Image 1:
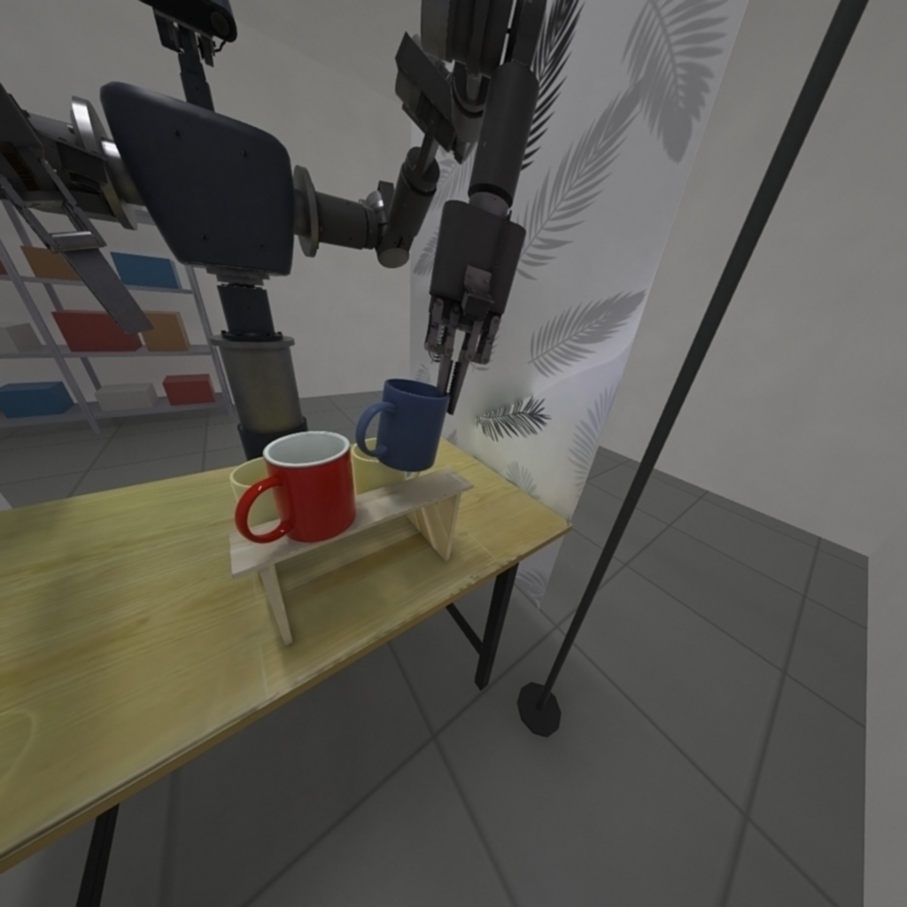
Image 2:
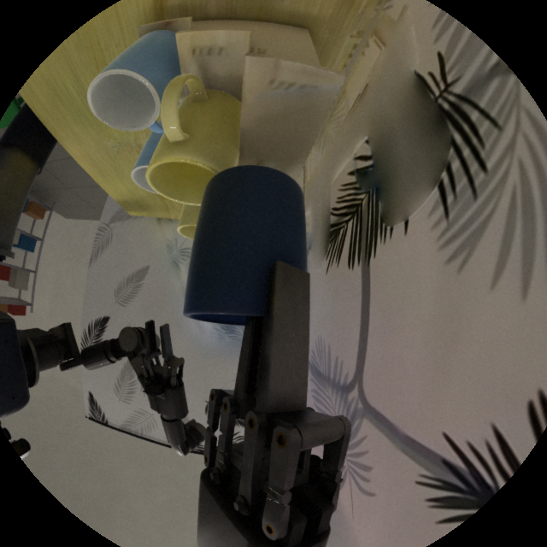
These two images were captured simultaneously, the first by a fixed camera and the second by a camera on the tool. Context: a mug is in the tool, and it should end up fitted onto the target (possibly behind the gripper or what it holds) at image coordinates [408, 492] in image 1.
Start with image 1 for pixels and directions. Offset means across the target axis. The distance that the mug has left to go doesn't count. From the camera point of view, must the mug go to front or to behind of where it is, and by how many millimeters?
To front, 9.0 mm
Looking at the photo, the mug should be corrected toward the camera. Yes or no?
Yes
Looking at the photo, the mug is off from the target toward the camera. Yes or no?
No
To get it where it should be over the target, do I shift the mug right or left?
right
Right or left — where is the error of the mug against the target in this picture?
Left
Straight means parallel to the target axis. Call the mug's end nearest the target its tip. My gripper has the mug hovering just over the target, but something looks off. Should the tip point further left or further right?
Further right.
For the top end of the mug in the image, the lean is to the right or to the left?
right
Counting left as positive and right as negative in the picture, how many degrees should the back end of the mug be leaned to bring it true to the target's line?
9.4°
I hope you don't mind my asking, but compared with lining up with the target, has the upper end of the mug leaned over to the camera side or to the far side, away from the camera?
Far side
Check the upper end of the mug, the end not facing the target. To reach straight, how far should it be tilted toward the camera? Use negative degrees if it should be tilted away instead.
1.5°
